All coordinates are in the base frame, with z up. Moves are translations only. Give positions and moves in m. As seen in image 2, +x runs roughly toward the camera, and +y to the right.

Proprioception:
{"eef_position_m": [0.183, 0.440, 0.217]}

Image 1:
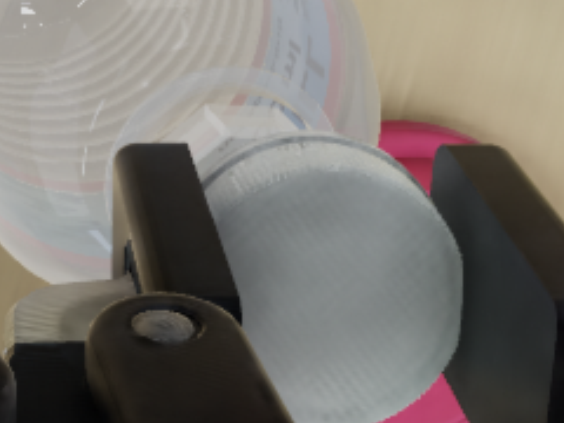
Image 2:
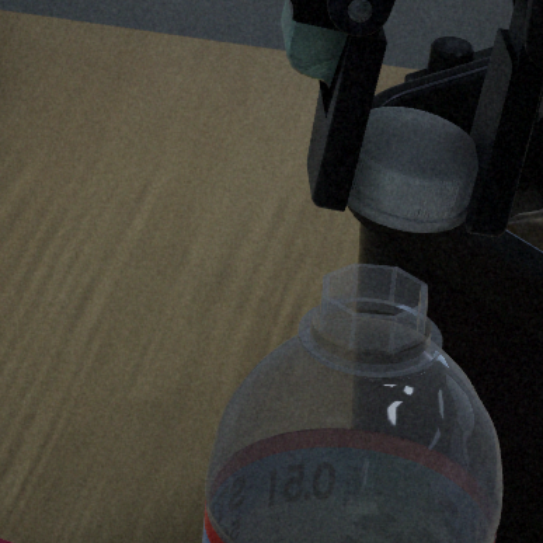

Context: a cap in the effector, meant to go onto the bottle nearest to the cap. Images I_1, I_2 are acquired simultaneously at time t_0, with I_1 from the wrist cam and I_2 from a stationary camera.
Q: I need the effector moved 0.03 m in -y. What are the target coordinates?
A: [0.183, 0.410, 0.217]
